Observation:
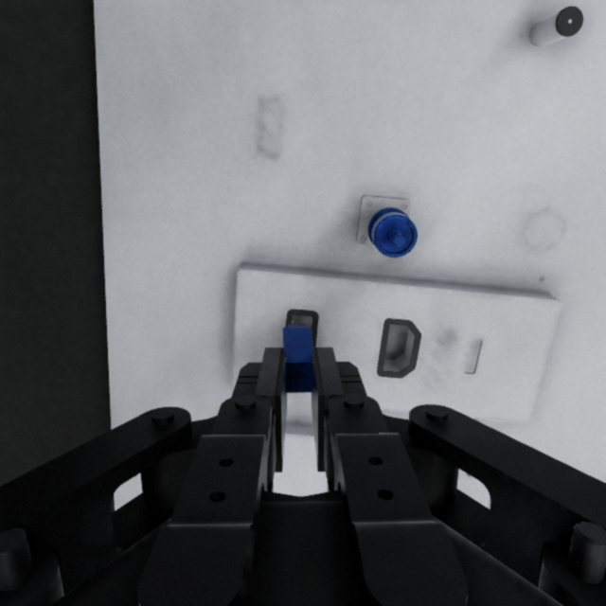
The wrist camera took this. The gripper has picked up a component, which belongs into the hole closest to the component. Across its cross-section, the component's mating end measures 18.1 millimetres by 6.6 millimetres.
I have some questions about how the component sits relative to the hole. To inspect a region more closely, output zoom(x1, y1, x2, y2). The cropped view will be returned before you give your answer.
zoom(240, 310, 360, 430)
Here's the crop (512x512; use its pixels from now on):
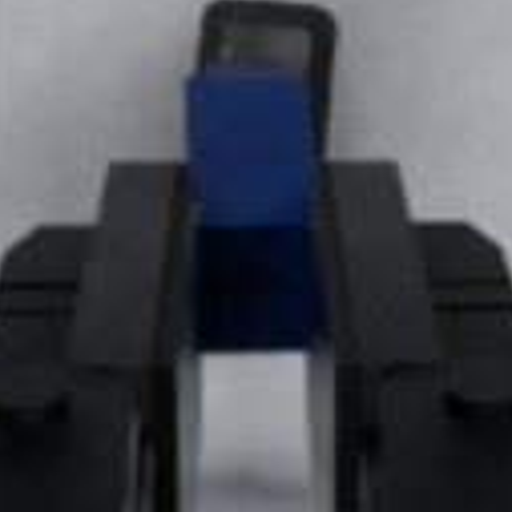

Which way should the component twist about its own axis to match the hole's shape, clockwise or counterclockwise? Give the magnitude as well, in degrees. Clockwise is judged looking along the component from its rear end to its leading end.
Clockwise, 6 degrees

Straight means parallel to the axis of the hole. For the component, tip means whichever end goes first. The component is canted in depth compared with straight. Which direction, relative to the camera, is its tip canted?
Away from the camera

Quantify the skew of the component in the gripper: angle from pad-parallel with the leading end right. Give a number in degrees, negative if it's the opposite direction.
-1

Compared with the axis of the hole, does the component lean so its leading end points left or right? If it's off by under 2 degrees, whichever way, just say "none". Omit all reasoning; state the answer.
Left

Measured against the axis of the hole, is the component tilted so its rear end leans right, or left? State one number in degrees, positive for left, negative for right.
-3

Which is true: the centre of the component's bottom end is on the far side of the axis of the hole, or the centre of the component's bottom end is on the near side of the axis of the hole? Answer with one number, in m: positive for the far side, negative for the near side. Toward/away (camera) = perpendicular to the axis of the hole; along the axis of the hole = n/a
-0.0006

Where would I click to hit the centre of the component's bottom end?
(245, 160)

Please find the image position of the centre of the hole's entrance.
(259, 130)

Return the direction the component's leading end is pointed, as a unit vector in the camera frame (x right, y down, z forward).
[-0.04, -0.25, 0.97]

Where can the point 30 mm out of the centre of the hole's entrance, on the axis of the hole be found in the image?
(245, 286)

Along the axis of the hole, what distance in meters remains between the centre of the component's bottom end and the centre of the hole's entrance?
0.0082 m

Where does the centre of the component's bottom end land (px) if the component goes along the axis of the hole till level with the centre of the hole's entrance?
(248, 123)
